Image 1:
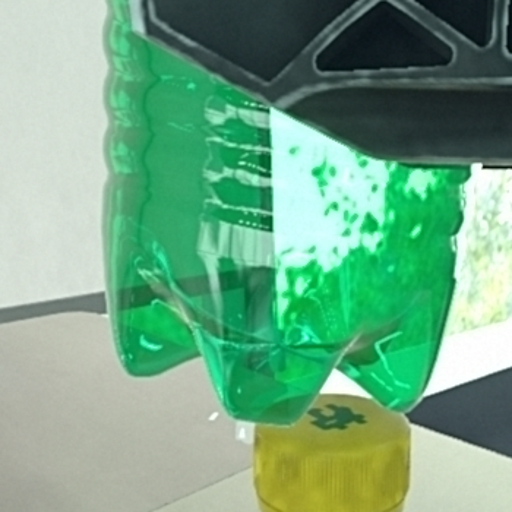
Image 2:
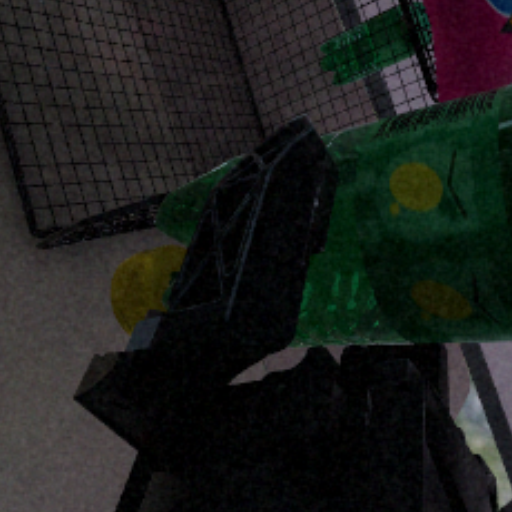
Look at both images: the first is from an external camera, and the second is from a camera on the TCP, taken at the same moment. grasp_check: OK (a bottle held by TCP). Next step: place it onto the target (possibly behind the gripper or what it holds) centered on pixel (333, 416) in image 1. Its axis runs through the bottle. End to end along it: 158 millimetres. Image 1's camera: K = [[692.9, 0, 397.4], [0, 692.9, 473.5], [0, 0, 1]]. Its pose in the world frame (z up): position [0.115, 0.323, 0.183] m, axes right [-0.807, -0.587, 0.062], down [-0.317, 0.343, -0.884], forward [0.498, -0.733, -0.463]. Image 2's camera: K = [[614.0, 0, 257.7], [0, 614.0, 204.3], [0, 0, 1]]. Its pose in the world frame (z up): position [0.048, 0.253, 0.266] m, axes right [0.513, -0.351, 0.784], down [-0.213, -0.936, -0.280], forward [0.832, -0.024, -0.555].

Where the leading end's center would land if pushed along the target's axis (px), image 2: (192, 263)
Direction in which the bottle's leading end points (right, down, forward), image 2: [-0.80, 0.16, 0.58]
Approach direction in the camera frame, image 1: [-0.06, 0.88, 0.46]
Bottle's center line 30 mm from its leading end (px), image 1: (294, 202)
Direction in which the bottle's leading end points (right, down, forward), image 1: [-0.16, 0.90, 0.40]
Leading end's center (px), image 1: (276, 377)
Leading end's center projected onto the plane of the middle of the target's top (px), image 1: (277, 412)

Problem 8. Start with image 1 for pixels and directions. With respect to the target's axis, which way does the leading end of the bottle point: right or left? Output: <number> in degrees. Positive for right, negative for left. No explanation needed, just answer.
-6
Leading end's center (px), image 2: (207, 258)
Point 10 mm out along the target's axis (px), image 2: (205, 280)
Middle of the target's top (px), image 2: (182, 287)

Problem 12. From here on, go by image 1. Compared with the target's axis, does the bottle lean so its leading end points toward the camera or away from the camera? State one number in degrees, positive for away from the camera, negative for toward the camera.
-3

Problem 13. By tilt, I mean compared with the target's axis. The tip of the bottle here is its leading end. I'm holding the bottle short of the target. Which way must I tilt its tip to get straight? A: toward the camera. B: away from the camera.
B
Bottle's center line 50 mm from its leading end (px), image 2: (343, 238)
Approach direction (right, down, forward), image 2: [-0.78, 0.28, 0.55]

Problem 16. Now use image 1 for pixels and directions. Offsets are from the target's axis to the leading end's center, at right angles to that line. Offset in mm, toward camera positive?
-2.0 mm

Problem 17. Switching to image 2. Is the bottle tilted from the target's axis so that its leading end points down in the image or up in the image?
Up

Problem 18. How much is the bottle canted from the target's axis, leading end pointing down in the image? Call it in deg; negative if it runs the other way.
-7

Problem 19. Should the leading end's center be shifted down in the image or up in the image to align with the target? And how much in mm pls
Down, 6.6 mm

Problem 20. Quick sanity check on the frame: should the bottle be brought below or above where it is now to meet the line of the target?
Below
